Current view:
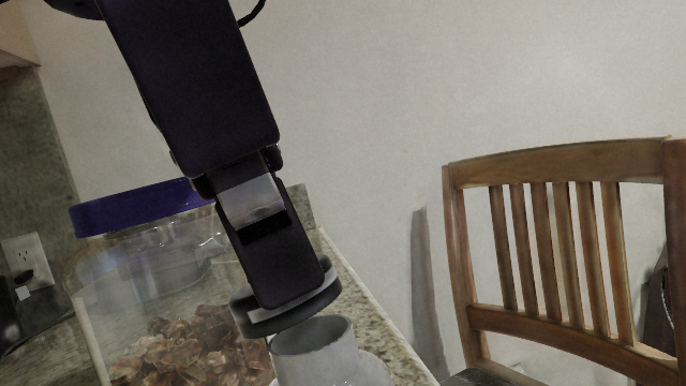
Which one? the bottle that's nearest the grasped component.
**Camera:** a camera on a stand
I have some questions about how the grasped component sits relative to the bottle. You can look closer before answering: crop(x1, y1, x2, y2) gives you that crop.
crop(210, 216, 380, 386)
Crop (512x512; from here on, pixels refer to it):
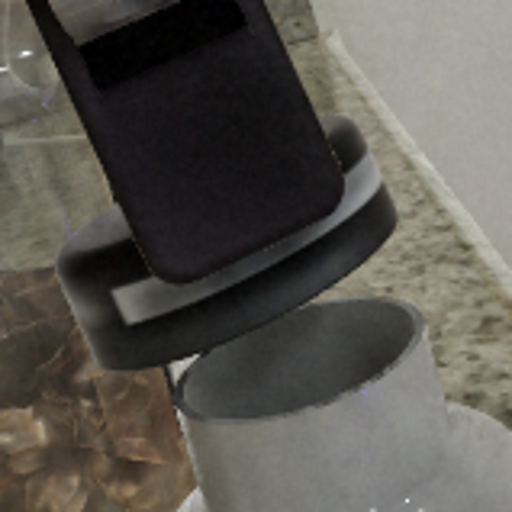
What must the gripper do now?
Tilt the grasped component's back end 8° to the right and 6° toward the viewer, pivoting on its leading end. Shift the grasped component 3.4 mm to the right and 2.3 mm toward the viewer. Then guide it straight on.
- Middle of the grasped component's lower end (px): [250, 285]
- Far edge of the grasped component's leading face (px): [244, 250]
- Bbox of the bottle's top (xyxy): [173, 295, 423, 425]
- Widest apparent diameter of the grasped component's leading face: 338 px
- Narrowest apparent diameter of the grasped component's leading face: 78 px
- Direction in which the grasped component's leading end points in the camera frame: [0.40, 0.91, 0.04]
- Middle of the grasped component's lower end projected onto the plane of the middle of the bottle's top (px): [271, 356]
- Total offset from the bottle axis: 4.1 mm
